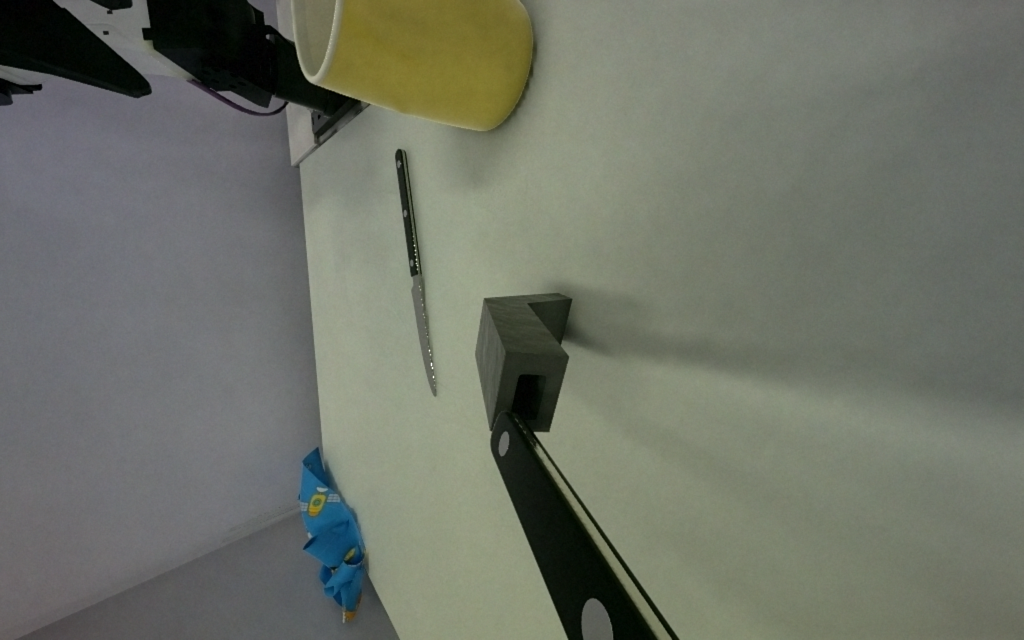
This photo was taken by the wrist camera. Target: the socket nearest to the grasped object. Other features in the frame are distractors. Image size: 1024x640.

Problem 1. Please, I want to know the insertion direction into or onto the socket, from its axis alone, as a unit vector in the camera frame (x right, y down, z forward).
[-0.20, -0.35, 0.92]
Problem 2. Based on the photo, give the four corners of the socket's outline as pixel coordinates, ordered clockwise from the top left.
[519, 373], [547, 375], [536, 420], [509, 419]
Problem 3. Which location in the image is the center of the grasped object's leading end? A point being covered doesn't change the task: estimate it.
[501, 424]
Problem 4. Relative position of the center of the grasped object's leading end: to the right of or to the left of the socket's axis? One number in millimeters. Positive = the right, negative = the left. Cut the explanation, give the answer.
-10
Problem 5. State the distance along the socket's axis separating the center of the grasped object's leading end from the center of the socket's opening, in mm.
3 mm
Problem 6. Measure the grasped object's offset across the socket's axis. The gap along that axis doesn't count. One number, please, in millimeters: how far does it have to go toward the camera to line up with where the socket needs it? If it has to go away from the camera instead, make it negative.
+4 mm
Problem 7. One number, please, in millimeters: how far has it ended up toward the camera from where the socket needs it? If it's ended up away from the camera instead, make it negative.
-4 mm
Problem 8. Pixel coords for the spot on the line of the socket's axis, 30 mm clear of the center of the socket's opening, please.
[560, 473]
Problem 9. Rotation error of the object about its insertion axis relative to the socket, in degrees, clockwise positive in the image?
+14
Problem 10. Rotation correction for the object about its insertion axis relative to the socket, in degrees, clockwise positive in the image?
-14
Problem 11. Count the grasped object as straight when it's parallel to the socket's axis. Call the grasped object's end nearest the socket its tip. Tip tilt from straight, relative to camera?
9° away from the camera.
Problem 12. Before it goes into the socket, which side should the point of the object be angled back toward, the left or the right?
It should be angled back toward the right.
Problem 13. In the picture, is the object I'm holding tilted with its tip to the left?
Yes
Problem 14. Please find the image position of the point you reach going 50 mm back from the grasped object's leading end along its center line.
[581, 571]
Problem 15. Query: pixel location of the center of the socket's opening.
[528, 397]
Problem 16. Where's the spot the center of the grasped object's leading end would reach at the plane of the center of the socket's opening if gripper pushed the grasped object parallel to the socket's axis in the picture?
[500, 418]
